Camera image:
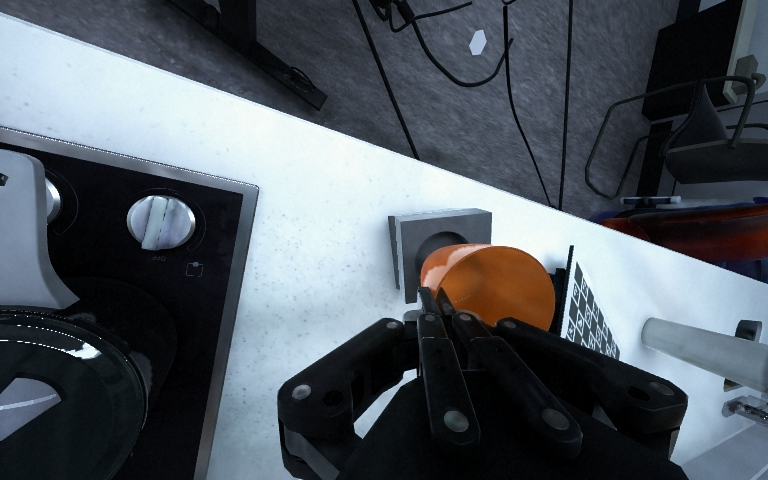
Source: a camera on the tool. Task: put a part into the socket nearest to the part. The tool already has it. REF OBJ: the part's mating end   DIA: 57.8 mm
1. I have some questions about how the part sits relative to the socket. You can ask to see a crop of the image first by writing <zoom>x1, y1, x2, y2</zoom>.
<zoom>370, 190, 540, 360</zoom>
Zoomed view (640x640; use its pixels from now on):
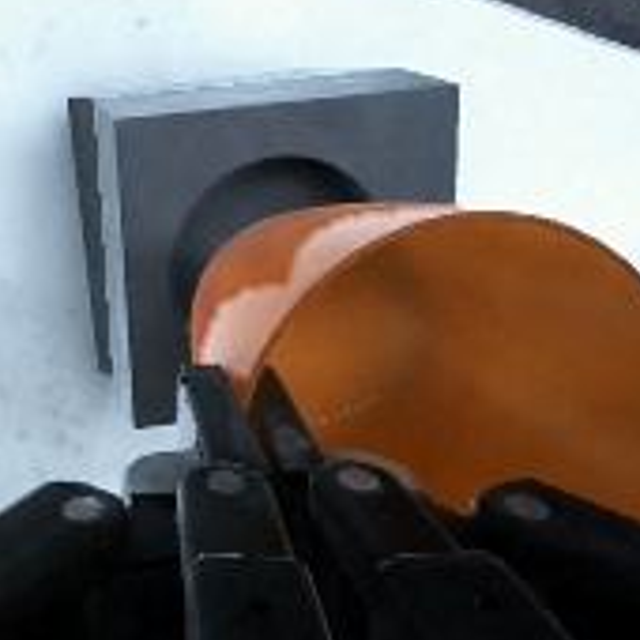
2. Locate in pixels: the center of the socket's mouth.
(279, 266)
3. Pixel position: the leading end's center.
(291, 314)
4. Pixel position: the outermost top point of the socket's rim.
(286, 155)
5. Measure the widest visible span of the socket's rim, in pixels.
227
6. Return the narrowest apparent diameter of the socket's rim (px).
204
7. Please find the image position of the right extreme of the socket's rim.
(387, 261)
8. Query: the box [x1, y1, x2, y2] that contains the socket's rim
[169, 156, 387, 370]
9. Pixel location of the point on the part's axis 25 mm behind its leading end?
(333, 347)
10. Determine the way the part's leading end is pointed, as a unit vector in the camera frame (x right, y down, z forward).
[-0.12, -0.16, 0.98]
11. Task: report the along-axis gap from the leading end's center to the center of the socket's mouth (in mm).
27
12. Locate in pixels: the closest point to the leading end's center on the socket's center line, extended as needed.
(318, 302)
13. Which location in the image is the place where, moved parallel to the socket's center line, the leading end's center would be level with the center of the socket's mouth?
(255, 277)
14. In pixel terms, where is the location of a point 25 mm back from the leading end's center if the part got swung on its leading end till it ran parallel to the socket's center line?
(333, 357)
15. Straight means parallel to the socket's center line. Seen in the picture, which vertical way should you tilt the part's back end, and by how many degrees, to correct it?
Down, 5°
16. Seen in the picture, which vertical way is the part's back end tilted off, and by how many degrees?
Up, 5°
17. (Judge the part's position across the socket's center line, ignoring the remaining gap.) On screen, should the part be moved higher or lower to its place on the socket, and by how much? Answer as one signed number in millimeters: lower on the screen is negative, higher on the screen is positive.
+3 mm
